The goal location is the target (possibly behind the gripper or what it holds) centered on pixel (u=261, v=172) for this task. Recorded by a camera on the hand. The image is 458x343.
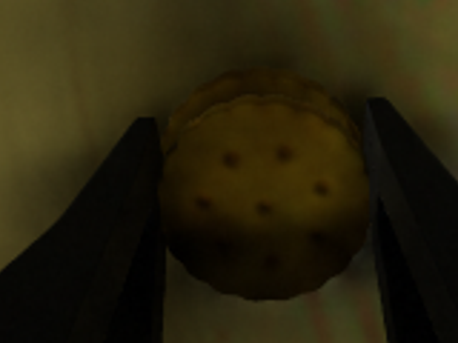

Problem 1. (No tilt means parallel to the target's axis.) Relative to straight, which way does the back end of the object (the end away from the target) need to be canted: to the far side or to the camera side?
Far side
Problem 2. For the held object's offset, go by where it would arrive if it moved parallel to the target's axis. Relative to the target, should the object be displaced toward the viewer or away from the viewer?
Toward the viewer
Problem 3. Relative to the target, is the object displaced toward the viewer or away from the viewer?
Away from the viewer
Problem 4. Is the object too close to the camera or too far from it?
Too far
